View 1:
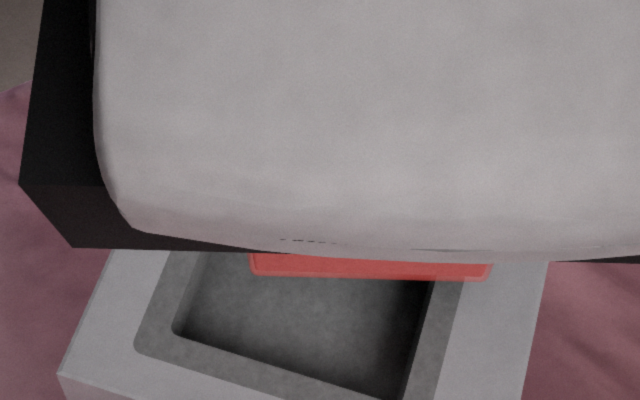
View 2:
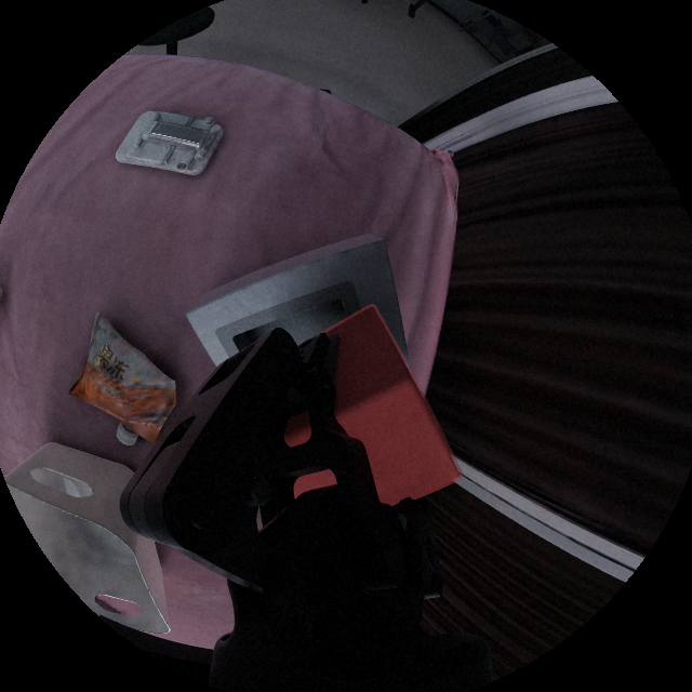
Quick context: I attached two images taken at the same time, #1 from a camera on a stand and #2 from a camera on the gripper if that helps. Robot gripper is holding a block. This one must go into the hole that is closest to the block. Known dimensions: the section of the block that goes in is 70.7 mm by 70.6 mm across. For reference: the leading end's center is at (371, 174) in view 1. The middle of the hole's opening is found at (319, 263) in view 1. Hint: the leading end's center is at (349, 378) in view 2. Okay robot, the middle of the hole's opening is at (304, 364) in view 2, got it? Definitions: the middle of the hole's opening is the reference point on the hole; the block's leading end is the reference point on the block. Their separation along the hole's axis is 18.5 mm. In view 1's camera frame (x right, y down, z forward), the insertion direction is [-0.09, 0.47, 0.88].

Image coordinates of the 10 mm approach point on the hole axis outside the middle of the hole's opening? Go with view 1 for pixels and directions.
(322, 249)

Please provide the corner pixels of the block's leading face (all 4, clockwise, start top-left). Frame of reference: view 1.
(264, 73), (482, 79), (489, 285), (249, 277)

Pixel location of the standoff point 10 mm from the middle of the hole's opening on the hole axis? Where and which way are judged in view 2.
(305, 373)

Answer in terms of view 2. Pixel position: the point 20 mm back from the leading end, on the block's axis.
(351, 399)

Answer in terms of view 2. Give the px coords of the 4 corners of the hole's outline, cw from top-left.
(231, 337), (342, 297), (369, 387), (278, 415)

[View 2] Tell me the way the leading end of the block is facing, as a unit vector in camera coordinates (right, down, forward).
[-0.06, -0.45, 0.89]

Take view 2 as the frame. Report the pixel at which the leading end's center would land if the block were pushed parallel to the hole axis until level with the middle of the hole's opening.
(344, 361)

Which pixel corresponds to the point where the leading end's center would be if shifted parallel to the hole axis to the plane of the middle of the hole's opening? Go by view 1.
(363, 202)

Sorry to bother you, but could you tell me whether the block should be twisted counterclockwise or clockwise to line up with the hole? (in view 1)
Clockwise

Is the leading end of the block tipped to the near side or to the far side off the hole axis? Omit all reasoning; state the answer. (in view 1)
Far side

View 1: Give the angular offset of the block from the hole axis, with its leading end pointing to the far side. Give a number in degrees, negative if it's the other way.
+4

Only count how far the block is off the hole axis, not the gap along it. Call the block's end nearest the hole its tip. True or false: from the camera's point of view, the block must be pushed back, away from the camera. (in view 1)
False

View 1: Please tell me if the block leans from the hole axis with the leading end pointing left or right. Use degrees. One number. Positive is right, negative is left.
+5

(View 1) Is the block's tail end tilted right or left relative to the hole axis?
Left

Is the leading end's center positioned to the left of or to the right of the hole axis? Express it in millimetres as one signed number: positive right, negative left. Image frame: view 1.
+8.6

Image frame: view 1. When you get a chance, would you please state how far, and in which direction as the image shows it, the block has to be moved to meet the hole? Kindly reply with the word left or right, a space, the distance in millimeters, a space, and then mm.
left 8.6 mm

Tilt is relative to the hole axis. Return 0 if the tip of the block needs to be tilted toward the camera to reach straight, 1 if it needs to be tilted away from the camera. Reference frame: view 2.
0

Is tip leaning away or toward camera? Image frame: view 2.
away
